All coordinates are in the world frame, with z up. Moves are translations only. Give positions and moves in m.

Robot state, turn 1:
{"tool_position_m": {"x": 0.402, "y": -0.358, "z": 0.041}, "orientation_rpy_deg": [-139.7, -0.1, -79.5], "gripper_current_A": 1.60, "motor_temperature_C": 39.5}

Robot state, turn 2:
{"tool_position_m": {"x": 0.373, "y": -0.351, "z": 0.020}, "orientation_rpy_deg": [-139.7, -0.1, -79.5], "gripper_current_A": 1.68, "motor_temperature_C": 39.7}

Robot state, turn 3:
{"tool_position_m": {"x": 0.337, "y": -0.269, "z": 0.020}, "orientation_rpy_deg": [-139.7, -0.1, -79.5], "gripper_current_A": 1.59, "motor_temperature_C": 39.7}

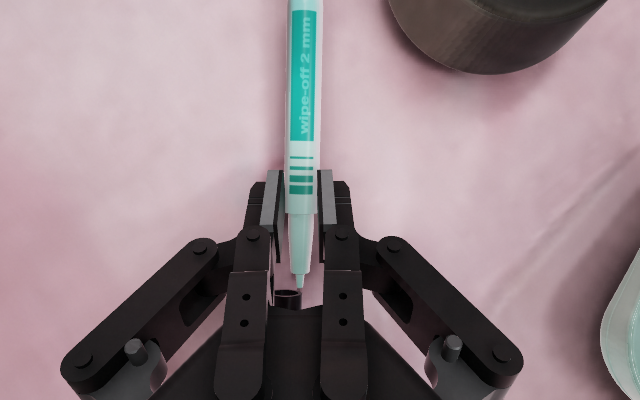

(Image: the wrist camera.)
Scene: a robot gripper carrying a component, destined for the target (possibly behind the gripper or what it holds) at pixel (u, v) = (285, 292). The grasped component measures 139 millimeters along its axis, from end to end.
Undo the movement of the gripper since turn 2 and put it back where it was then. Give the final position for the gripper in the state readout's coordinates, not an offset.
{"x": 0.373, "y": -0.351, "z": 0.020}
